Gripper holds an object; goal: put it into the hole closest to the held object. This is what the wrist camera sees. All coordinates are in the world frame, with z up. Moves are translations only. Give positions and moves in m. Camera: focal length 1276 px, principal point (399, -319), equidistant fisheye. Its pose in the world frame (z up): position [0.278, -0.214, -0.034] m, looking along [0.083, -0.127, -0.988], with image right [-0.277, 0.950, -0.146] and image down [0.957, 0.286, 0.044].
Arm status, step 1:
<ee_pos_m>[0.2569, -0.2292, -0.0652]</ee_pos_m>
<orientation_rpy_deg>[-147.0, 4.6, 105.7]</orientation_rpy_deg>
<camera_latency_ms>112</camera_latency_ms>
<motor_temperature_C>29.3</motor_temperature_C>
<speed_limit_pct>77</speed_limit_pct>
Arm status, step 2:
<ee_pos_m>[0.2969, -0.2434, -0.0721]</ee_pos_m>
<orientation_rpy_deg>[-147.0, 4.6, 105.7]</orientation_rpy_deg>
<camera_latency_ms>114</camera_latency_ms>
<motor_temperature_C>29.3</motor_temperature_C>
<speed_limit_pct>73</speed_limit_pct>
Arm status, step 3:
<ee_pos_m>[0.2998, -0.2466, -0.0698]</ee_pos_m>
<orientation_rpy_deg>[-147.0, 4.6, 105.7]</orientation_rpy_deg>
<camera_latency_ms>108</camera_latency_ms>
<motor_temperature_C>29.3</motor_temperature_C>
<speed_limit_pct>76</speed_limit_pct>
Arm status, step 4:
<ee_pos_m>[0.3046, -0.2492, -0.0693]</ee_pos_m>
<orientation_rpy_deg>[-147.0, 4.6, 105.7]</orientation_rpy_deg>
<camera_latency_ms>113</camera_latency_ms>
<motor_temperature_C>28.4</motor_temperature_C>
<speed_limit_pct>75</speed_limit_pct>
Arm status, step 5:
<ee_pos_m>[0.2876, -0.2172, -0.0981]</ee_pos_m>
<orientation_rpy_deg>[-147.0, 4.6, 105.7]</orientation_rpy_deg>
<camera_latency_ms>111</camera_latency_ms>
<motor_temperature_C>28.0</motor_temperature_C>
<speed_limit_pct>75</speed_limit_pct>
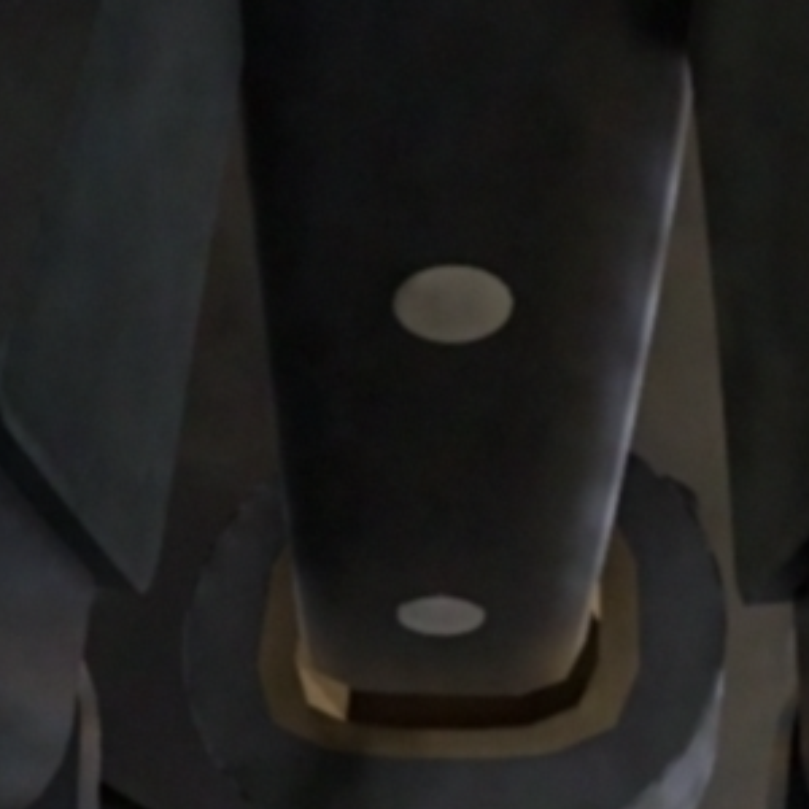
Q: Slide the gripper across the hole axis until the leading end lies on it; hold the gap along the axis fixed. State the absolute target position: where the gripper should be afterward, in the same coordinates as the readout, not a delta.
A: [0.2878, -0.2174, -0.0978]

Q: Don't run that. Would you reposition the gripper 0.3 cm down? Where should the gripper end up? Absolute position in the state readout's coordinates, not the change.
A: [0.2876, -0.2172, -0.1011]
